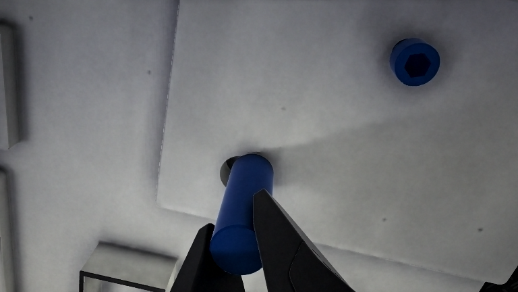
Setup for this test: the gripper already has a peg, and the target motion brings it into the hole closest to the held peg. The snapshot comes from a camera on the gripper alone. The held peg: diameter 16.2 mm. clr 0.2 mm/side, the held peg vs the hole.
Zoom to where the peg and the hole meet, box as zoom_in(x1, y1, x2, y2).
zoom_in(170, 60, 380, 270)
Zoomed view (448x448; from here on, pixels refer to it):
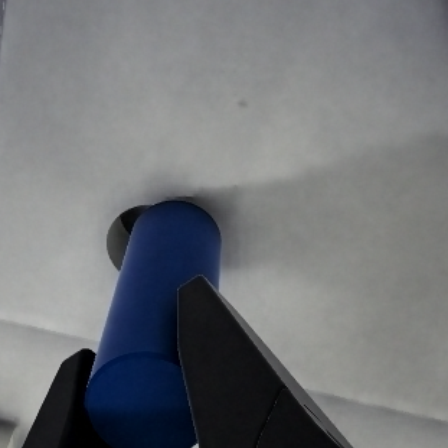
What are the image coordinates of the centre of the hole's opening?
[152, 246]
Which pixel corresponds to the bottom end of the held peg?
[176, 241]
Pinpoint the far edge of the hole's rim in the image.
[144, 285]
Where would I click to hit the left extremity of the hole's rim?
[107, 236]
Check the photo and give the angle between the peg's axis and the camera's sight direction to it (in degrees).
25.6 degrees
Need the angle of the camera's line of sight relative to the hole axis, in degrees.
31.0 degrees
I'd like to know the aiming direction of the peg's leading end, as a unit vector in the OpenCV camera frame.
[0.06, -0.37, 0.93]
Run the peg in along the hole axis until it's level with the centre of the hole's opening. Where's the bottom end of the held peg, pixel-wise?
[177, 236]
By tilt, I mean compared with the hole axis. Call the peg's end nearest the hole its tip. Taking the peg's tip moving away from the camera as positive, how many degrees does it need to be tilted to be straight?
-4.7°
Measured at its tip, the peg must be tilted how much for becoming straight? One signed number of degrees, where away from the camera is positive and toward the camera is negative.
-4.7°
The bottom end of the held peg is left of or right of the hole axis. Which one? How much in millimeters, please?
Right, 3.9 mm
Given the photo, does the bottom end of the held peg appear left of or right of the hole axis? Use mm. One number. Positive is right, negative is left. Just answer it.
3.9
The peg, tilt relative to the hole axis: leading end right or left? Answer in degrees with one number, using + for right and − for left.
-0.6
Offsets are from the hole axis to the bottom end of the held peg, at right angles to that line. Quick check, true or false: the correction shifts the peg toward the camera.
False
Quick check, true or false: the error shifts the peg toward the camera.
True
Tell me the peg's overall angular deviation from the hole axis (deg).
4.7 degrees
